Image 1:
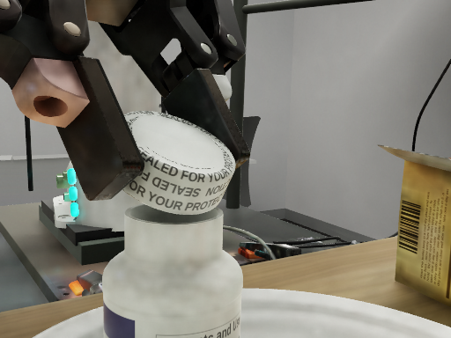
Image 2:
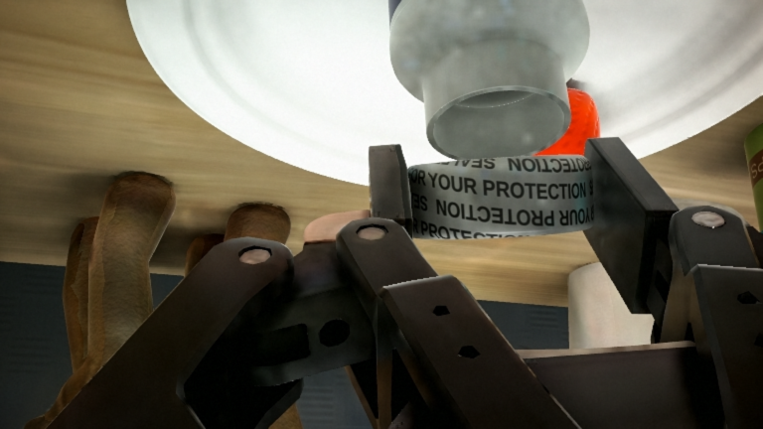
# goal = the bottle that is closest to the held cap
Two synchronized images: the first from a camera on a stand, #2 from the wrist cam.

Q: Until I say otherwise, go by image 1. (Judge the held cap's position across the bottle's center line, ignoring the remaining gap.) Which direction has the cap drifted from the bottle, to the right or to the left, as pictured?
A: It has drifted to the left.
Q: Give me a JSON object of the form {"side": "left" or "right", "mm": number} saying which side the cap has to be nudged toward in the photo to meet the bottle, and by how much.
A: {"side": "right", "mm": 4}
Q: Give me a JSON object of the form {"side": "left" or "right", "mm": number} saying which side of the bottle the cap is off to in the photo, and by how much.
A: {"side": "left", "mm": 4}
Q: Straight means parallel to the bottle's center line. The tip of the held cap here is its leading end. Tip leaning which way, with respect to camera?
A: Away from the camera.
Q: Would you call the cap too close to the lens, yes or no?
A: No
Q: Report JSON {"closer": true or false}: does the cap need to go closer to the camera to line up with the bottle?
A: {"closer": true}
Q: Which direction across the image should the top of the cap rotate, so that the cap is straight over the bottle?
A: Left
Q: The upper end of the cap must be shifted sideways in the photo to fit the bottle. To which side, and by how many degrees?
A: Left, 19.5°
